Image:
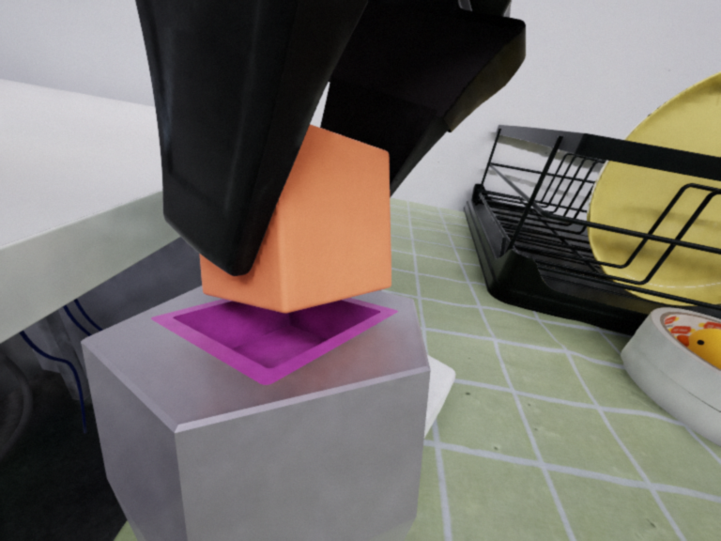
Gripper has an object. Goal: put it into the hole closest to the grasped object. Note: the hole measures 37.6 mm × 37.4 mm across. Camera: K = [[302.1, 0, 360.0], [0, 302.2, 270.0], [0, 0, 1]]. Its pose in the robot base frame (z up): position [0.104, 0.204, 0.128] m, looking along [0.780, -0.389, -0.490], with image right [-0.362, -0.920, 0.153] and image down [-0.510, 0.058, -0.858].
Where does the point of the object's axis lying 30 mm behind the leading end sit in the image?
(294, 174)
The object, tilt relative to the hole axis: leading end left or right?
Right
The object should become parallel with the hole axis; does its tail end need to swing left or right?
Right
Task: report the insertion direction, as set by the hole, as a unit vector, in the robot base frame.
[-0.31, 0.00, -0.95]
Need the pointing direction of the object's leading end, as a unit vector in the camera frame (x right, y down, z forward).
[0.02, 0.99, 0.11]
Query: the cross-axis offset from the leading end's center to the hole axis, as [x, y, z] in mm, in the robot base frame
[-0.6, 4.7, 0.2]
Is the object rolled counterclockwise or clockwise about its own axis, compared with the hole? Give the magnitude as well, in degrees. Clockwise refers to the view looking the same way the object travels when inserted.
Clockwise, 4°
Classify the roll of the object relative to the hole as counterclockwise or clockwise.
Clockwise
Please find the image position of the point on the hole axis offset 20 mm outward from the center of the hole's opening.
(280, 237)
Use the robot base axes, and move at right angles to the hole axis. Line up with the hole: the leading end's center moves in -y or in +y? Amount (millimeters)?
+y, 4.7 mm
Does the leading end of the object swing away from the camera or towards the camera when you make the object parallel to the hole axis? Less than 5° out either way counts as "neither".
Away
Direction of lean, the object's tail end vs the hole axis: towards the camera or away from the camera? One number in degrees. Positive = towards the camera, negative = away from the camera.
-8
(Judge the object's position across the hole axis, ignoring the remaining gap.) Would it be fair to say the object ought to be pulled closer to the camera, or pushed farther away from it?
pulled
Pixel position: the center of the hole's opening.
(282, 314)
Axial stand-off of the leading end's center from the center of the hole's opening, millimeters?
5.5 mm
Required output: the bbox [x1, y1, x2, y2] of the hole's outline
[171, 285, 382, 370]
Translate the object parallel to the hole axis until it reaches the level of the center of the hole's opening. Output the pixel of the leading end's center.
(300, 311)
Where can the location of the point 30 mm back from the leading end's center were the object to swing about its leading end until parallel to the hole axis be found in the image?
(298, 172)
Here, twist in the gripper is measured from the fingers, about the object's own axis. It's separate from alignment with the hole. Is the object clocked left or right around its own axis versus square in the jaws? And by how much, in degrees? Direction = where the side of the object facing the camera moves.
Left, 10°
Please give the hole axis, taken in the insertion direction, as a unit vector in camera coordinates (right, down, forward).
[-0.04, 0.97, 0.23]
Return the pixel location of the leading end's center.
(300, 291)
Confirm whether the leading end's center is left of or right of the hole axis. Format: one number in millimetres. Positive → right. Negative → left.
4.5
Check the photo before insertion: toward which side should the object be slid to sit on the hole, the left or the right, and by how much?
The left, 4.5 mm
